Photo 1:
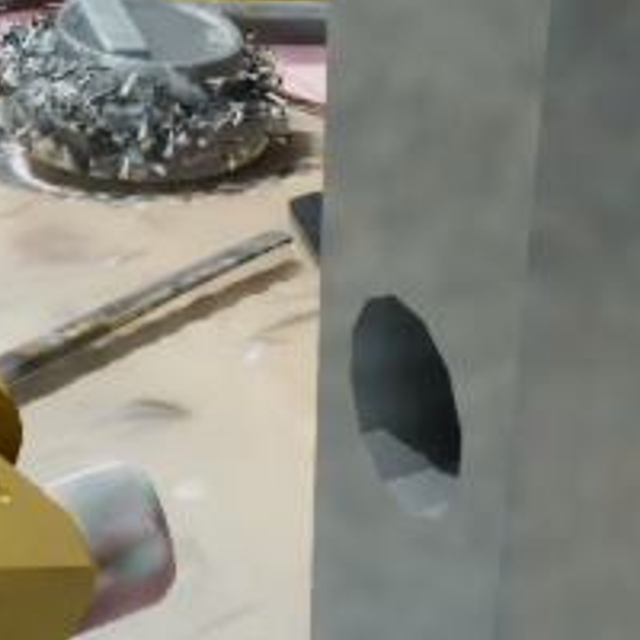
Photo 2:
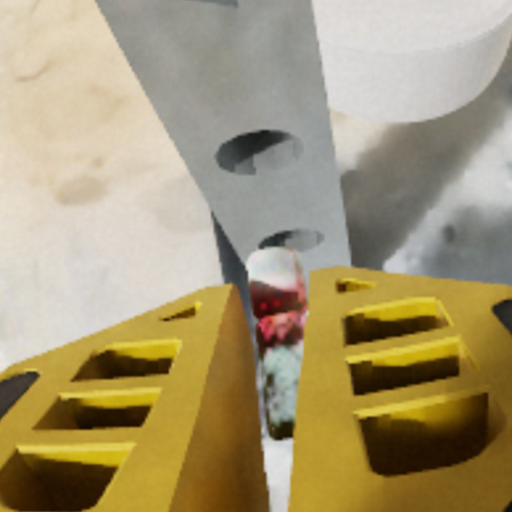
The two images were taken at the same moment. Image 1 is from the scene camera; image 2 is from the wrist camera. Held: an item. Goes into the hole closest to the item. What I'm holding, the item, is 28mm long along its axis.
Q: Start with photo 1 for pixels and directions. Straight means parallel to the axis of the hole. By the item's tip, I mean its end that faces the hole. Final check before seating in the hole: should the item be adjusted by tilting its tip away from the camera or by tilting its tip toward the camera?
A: It should be adjusted by tilting its tip 4° away from the camera.
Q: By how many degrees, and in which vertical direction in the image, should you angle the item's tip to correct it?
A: 3° down
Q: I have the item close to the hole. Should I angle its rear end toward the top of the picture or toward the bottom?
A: Top
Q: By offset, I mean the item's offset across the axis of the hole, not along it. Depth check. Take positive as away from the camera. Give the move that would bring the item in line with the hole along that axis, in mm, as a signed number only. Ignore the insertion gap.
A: -3
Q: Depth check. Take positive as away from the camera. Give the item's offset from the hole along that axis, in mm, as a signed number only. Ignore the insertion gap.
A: +3
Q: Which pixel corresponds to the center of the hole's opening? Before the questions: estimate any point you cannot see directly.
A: (401, 405)
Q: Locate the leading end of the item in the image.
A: (155, 524)
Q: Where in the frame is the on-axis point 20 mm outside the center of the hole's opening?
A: (73, 496)
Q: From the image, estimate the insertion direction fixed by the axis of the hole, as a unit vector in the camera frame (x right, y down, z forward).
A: [0.81, -0.13, 0.57]
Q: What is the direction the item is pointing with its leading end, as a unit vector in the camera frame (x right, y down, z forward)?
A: [0.83, -0.21, 0.52]
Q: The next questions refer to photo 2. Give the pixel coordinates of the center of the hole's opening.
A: (259, 153)
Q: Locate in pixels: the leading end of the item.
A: (273, 253)
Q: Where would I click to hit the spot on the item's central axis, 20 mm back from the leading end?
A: (290, 382)
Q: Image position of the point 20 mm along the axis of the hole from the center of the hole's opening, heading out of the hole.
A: (276, 272)
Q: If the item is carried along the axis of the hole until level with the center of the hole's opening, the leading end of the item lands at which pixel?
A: (260, 165)
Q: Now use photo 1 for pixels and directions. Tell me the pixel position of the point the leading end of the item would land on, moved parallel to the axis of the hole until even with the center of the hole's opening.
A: (395, 452)
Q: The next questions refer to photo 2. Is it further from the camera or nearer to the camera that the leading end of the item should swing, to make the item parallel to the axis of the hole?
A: Further
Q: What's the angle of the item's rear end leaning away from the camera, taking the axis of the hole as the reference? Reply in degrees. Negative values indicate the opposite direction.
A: +5
